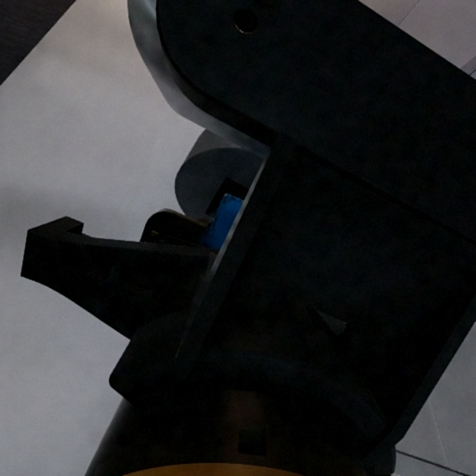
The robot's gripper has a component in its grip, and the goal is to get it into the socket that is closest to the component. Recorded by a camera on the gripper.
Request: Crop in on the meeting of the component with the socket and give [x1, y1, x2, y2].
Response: [150, 120, 310, 280]
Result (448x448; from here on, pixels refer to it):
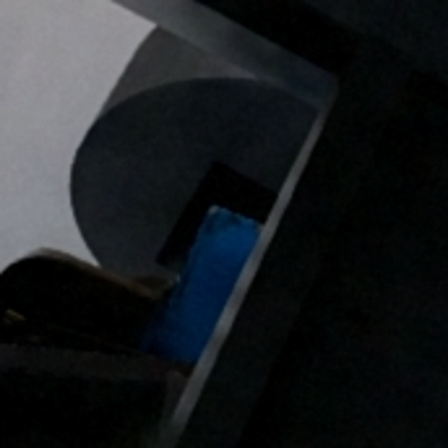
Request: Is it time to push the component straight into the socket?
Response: Not yet. Swing the component's rear end 4 degrees towards the camera, pivoting on its leading end. Twist it 6 degrees clockwise, as seen from its rear end. Shift the component 5.4 mm left and 0.9 mm away from the camera. Then slide it straight in.
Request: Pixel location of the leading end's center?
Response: [271, 286]
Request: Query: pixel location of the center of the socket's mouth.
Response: [260, 257]
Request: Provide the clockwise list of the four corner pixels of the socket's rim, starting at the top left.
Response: [214, 159], [385, 252], [294, 331], [153, 262]
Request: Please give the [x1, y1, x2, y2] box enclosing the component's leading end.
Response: [172, 200, 391, 352]
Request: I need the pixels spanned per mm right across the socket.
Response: 3.4
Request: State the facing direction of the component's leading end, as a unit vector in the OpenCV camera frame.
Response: [0.28, -0.83, 0.48]
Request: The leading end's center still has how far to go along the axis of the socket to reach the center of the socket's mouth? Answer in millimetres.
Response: 9.7 mm
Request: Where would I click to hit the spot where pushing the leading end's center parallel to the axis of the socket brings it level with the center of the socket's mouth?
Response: [278, 261]
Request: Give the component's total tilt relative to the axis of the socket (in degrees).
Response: 4 degrees
